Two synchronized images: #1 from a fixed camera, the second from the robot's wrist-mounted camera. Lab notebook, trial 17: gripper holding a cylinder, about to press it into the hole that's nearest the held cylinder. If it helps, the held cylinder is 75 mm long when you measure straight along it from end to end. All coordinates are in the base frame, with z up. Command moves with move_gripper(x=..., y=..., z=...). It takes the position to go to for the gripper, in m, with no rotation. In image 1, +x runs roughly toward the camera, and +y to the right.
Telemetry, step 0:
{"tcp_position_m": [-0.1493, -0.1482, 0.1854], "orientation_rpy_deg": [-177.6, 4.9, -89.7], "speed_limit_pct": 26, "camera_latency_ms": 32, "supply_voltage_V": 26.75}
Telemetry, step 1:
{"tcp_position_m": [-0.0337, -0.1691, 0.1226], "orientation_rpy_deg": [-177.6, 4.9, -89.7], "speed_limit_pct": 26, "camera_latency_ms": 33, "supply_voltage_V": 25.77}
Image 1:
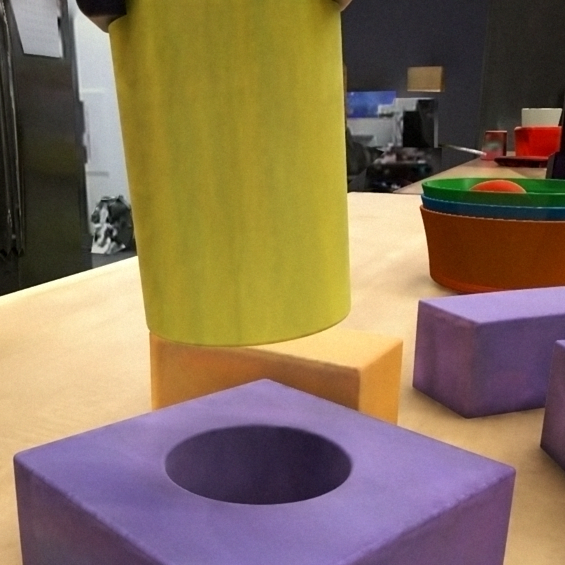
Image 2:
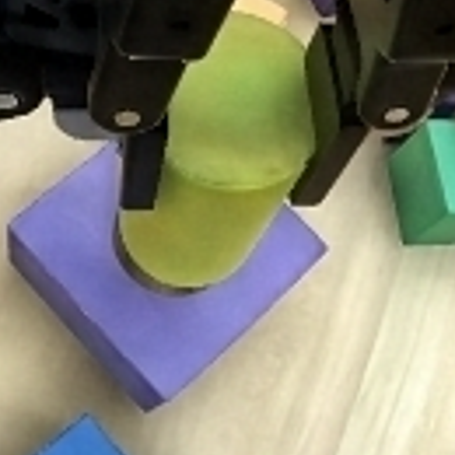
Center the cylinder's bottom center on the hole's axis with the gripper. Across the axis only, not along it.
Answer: move_gripper(x=-0.0404, y=-0.1666, z=0.1226)
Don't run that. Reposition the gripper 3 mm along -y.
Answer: move_gripper(x=-0.0337, y=-0.1721, z=0.1226)
